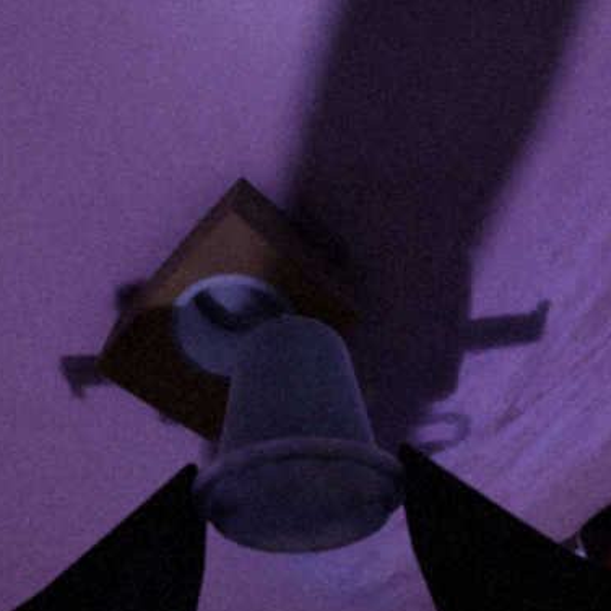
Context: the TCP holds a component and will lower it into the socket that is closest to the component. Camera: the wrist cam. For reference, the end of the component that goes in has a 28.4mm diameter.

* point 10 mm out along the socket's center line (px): (231, 357)
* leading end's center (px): (291, 353)
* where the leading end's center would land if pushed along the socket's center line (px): (290, 311)
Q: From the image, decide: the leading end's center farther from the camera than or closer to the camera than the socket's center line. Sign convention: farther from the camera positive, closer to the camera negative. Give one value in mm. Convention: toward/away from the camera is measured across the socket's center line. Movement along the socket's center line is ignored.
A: -8
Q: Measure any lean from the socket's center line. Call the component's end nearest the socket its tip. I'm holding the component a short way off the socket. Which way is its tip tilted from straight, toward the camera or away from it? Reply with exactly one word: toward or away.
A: toward
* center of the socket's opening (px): (234, 333)
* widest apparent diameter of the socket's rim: 115 px
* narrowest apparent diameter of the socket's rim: 93 px
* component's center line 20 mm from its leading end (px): (295, 426)
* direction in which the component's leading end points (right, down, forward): [-0.09, -0.65, 0.76]
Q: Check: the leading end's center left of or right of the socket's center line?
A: right
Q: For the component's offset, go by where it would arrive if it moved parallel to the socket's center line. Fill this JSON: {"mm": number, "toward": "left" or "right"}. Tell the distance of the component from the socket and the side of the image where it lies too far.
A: {"mm": 14, "toward": "right"}
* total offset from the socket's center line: 17 mm
